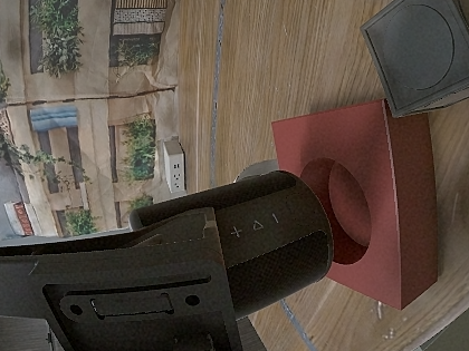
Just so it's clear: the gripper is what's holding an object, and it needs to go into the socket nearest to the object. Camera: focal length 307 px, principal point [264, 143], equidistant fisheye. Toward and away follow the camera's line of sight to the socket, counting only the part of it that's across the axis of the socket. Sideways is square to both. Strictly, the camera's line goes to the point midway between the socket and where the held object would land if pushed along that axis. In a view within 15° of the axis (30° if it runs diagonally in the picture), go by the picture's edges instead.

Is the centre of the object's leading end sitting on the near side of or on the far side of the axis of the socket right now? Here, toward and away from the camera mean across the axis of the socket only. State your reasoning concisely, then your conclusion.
Leading end at [295, 226], socket at [330, 212]
Gap along the axis ≈ 33.6 mm
Pushed straight in, it lands at [333, 212]
Its miss has a component of 3.2 px to the near side
Scale that way ≈ 0.79 px/mm
Offset = 3.2 / 0.79 = 4.1 mm
Final answer: near side

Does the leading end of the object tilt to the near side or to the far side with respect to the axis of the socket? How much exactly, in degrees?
far side, 2°

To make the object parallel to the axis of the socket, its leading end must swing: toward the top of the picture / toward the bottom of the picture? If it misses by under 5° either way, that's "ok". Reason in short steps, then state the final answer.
Leading end at [295, 226]
50 mm back along its center line: [229, 251]
If it were straight, that would be at [227, 249]
The difference has a component of 3.1 px toward the bottom of the picture
At about 1.62 px/mm, that's 3.1 / 1.62 = 1.9 mm
Its tail end leans asin(1.9 / 50) = 2° that way, so its leading end points toward the top of the picture
Final answer: ok
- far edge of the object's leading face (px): [271, 234]
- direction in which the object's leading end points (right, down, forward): [0.85, -0.19, 0.50]
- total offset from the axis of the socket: 4.1 mm
